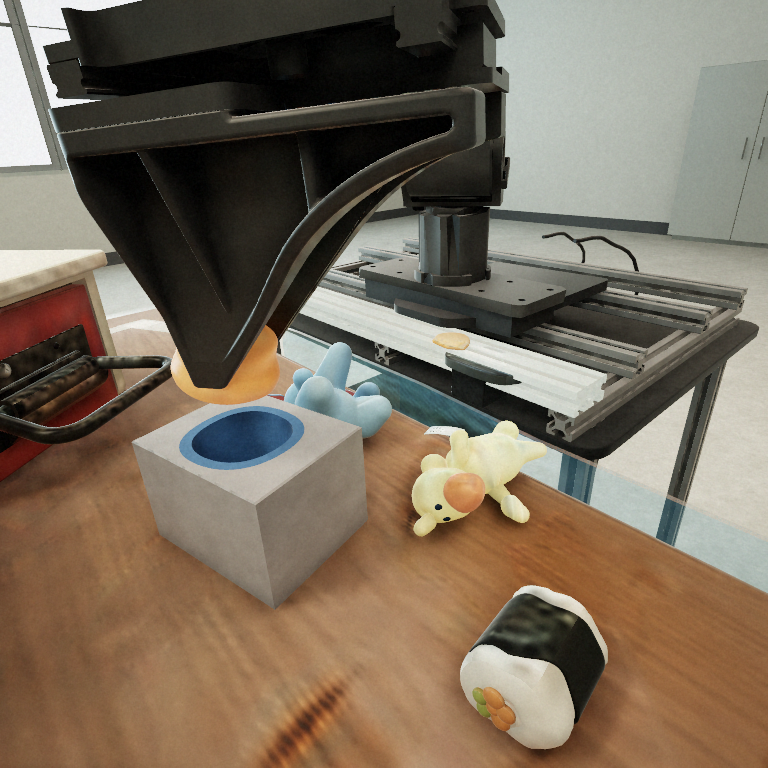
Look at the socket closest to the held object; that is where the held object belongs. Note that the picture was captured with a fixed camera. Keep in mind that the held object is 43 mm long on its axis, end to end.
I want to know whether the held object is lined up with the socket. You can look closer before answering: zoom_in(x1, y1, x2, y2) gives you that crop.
zoom_in(110, 320, 340, 550)
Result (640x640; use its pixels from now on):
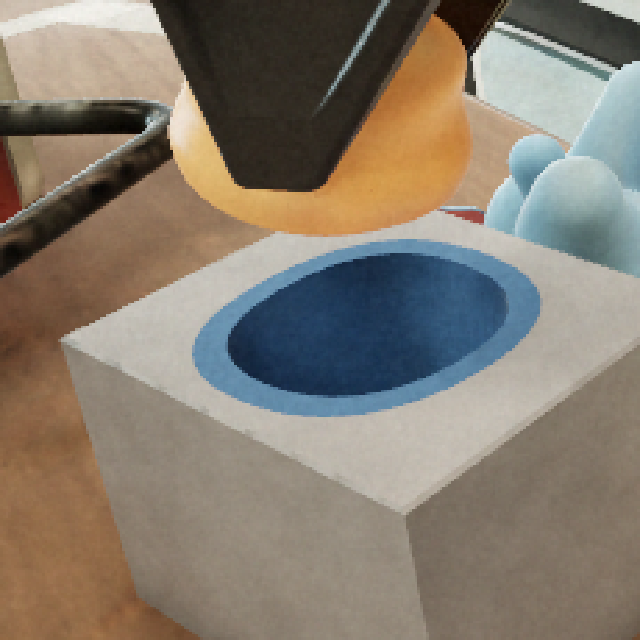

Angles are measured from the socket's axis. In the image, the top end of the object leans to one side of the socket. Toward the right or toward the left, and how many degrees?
Toward the right, 10°

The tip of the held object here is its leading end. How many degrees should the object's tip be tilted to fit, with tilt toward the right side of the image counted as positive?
10°

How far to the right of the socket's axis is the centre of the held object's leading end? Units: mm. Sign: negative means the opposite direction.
-2

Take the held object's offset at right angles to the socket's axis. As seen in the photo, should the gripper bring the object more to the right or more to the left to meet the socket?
It should bring it more to the right.

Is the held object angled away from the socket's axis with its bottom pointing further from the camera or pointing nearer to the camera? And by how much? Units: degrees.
8° further

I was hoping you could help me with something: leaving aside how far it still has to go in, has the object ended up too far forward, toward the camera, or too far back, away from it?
forward
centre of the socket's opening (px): (371, 319)
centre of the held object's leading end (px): (326, 166)
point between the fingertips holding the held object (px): (363, 122)
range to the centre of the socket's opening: 21.6 cm
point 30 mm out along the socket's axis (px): (336, 134)
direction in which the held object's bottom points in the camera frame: [-0.18, 0.85, 0.50]
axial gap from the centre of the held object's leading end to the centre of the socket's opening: 27 mm
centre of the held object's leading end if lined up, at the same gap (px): (340, 154)
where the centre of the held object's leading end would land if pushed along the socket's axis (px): (358, 332)
